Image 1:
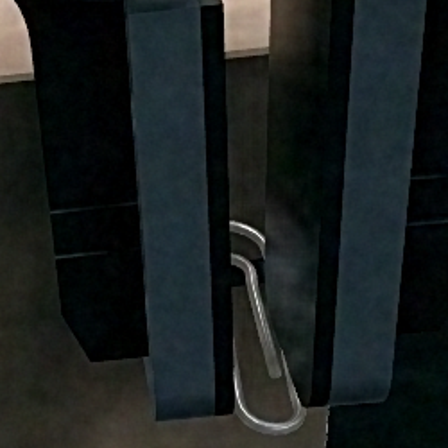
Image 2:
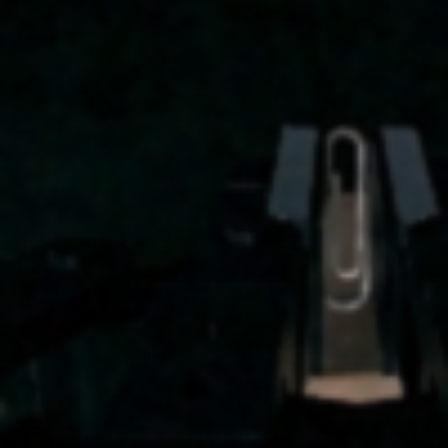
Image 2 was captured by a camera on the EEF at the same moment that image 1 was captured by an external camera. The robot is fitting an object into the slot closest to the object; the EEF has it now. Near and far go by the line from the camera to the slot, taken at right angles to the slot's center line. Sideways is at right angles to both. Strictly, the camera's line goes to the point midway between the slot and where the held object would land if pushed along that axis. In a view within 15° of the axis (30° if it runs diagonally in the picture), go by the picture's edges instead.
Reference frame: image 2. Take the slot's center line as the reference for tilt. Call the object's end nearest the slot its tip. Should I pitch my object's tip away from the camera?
Yes.
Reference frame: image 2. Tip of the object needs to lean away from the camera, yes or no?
Yes
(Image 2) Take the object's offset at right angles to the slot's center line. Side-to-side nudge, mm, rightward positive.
1 mm
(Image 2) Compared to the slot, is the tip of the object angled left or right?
Left.
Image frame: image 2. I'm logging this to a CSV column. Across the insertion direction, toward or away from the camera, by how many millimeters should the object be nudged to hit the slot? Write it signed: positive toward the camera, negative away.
-7
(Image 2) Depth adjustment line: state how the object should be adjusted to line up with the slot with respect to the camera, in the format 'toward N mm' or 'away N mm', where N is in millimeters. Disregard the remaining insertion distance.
away 7 mm
